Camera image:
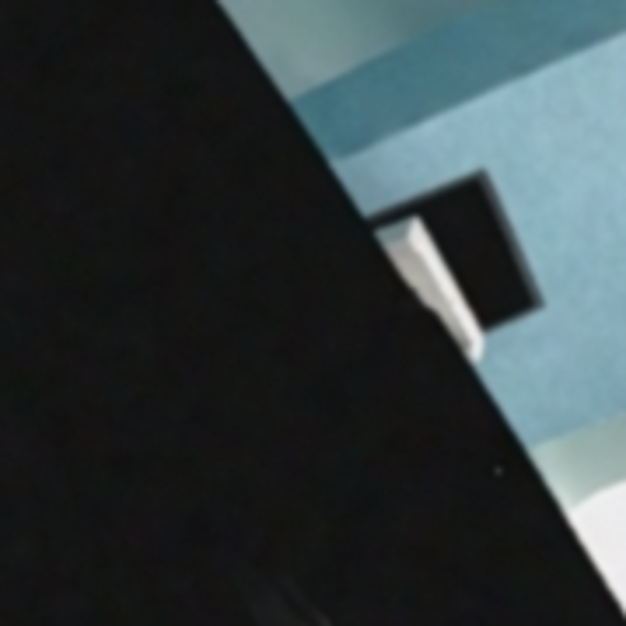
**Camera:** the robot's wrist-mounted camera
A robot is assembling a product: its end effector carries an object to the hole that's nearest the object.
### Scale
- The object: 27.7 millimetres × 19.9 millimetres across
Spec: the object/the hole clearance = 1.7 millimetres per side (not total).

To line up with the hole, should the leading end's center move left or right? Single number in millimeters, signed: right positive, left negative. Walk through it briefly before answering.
Leading end at (355, 312), hole at (402, 289)
Gap along the axis ≈ 6.4 mm
Pushed straight in, it lands at (354, 285)
Its miss has a component of 47.6 px left
Scale that way ≈ 7.42 px/mm
Offset = 47.6 / 7.42 = 6.4 mm
Final answer: 6.4
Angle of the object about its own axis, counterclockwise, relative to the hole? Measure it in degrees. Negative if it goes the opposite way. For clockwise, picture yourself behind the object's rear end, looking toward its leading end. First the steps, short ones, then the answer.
Across its leading end, its midline runs from (315, 250) to (391, 370)
Matched to the hole, that would run from (319, 249) to (387, 371)
So it's rolled about 4° counterclockwise
Final answer: 4
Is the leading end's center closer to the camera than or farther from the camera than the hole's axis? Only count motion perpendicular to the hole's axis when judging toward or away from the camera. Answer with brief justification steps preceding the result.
Leading end at (355, 312), hole at (402, 289)
Gap along the axis ≈ 6.4 mm
Pushed straight in, it lands at (354, 285)
Its miss has a component of 7.8 px closer to the camera
Scale that way ≈ 6.17 px/mm
Offset = 7.8 / 6.17 = 1.3 mm
Final answer: Closer
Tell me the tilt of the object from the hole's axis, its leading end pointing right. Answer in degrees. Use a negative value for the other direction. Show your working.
Leading end at (355, 312)
10 mm back along its center line: (334, 361)
If it were straight, that would be at (355, 363)
The difference has a component of 21.2 px left
At about 8.53 px/mm, that's 21.2 / 8.53 = 2.5 mm
Its rear end leans asin(2.5 / 10) = 14° that way, so its leading end points right
Final answer: 14
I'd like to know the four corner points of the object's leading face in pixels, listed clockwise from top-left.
(230, 285), (413, 211), (486, 342), (307, 394)
